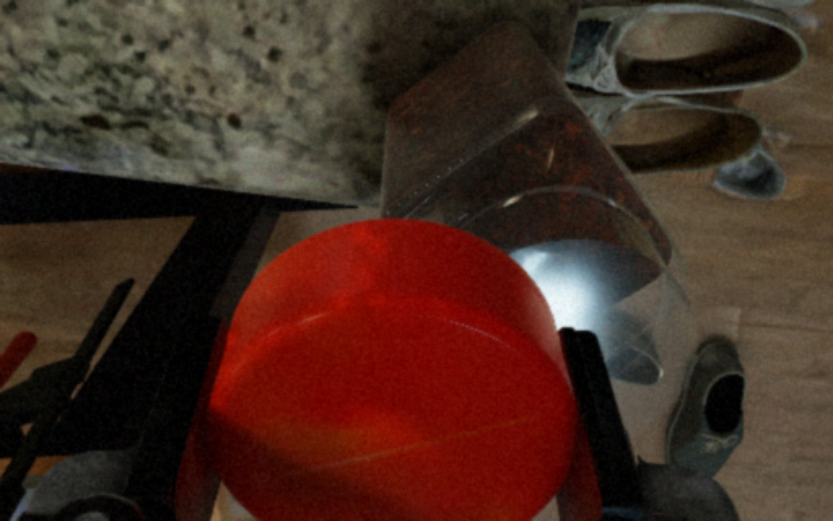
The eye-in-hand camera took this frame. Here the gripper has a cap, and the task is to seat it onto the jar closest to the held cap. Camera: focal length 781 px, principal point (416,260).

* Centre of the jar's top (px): (563,358)
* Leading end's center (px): (393,356)
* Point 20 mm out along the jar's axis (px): (582,426)
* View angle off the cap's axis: 39°
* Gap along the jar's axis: 11.5 mm
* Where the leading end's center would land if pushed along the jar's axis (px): (394,321)
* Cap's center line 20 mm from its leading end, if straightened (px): (389,432)

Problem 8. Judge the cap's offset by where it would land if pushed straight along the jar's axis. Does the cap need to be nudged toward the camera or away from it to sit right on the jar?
Away from it

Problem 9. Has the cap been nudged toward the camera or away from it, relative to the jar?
Toward it

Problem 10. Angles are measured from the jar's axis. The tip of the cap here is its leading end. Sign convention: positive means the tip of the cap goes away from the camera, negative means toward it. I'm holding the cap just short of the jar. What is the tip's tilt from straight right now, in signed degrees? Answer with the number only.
-5

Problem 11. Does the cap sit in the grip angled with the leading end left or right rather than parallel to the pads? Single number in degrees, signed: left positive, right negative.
0

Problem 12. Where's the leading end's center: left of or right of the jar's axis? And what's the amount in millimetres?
Left, 30.3 mm

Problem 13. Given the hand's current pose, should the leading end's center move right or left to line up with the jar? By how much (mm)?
Right, 30.3 mm
